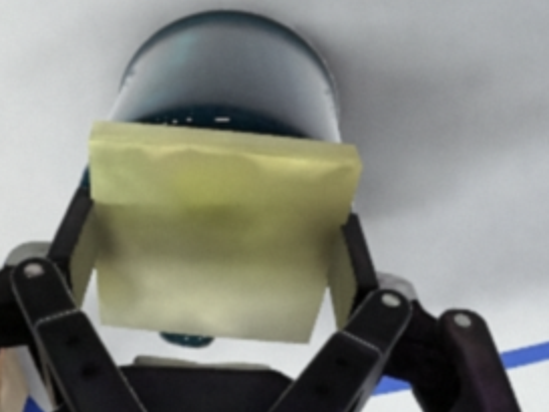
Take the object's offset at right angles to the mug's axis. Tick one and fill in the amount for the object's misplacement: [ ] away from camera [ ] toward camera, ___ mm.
Toward camera, 4.4 mm
